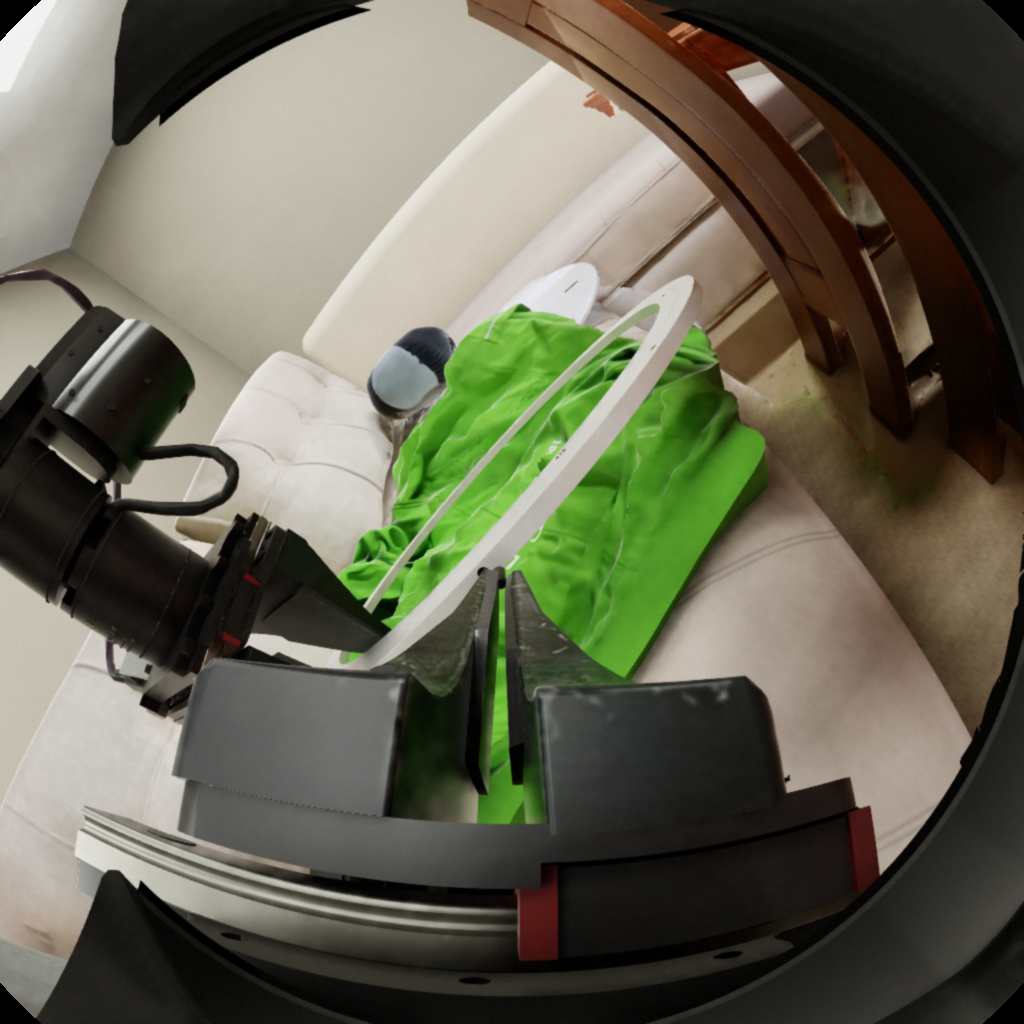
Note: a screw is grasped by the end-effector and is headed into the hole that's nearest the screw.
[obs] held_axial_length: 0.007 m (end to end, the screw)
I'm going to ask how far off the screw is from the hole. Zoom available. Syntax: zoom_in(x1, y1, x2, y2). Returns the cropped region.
zoom_in(440, 530, 540, 630)
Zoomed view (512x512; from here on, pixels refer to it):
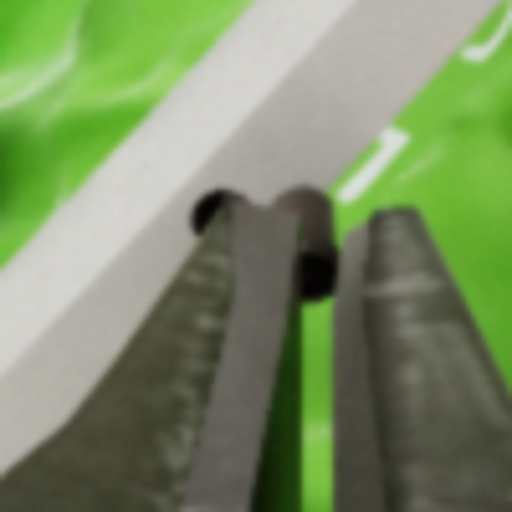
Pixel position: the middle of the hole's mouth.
(224, 220)
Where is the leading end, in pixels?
(302, 212)
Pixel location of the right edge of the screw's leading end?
(334, 212)
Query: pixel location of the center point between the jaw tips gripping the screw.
(310, 192)
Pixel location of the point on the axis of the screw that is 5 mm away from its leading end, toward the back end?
(304, 259)
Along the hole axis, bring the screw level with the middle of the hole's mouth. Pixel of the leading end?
(302, 183)
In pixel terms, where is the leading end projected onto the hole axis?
(221, 250)
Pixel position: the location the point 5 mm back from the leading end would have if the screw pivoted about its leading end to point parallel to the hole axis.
(302, 240)
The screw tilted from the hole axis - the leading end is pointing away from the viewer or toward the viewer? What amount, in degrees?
toward, 15.9°
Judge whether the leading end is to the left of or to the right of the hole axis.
right
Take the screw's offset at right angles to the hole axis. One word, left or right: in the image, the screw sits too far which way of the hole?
right
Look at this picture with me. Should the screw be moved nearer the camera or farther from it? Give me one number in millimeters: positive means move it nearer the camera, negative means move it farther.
-2.9 mm
